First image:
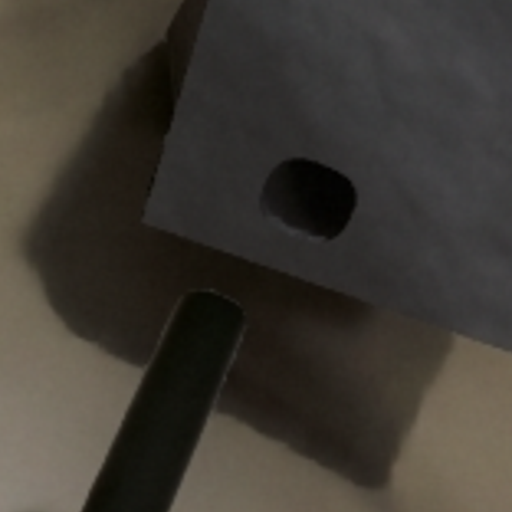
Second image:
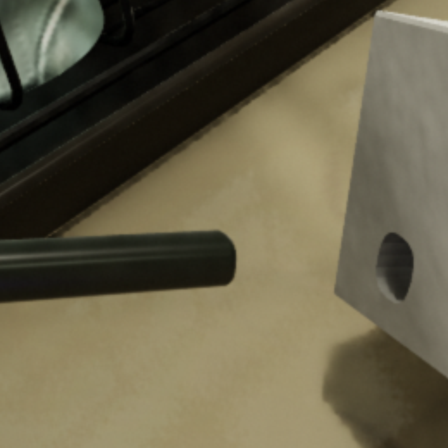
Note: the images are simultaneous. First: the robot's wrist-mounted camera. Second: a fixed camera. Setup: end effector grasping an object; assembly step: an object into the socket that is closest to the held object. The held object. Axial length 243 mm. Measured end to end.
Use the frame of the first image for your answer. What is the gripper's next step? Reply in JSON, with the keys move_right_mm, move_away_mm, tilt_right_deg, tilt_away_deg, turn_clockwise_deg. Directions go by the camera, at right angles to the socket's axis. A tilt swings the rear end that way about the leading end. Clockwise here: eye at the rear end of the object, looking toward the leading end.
{"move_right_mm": 4.2, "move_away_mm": 0.2, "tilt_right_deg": -1, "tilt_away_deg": -3, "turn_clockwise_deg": 0}
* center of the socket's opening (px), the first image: (307, 200)
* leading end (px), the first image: (211, 313)
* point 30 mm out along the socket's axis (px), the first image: (239, 351)
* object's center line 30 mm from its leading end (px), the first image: (128, 505)
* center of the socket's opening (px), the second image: (394, 268)
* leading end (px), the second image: (229, 257)
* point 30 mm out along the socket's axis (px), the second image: (215, 270)
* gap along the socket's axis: 26.2 mm
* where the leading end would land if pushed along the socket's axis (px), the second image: (381, 256)
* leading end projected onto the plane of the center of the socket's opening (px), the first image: (273, 185)
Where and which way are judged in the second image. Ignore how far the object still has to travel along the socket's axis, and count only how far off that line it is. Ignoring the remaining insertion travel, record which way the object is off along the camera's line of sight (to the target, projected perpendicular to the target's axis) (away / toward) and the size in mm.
Away, 3.8 mm
